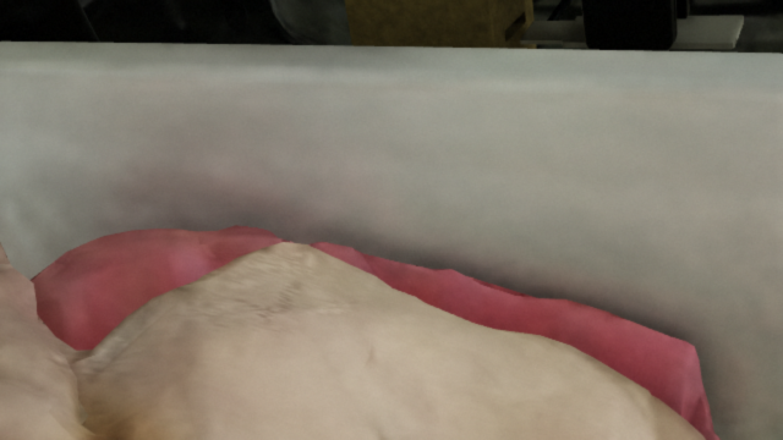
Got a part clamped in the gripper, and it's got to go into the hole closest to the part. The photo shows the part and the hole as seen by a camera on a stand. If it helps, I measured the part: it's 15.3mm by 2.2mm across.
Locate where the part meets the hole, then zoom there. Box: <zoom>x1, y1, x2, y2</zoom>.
<zoom>420, 0, 740, 320</zoom>
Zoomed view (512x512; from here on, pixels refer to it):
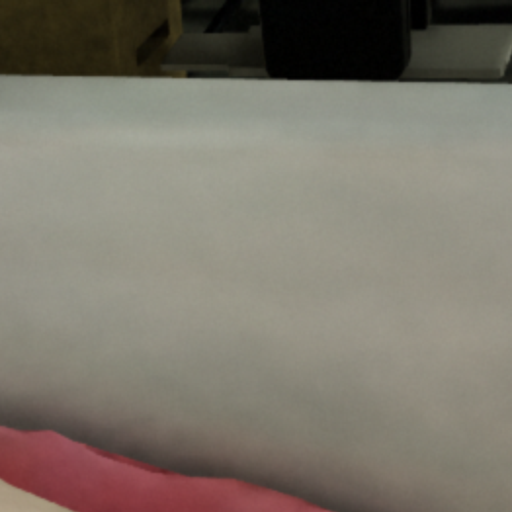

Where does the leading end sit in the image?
(170, 51)

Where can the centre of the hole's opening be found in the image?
(153, 42)

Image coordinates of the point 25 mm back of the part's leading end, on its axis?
(315, 51)

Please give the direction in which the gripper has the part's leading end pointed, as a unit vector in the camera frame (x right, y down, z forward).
[-0.89, -0.08, 0.45]

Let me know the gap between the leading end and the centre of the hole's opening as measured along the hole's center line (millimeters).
2.3

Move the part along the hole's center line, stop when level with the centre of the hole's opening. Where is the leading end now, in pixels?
(157, 51)

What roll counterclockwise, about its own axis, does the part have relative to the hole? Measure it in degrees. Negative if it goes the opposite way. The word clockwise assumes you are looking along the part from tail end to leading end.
7

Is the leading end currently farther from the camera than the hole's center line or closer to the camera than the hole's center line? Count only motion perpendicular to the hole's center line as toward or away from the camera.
Farther

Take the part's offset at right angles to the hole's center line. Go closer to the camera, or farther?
Closer.

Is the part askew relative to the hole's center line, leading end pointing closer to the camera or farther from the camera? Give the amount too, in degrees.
0°
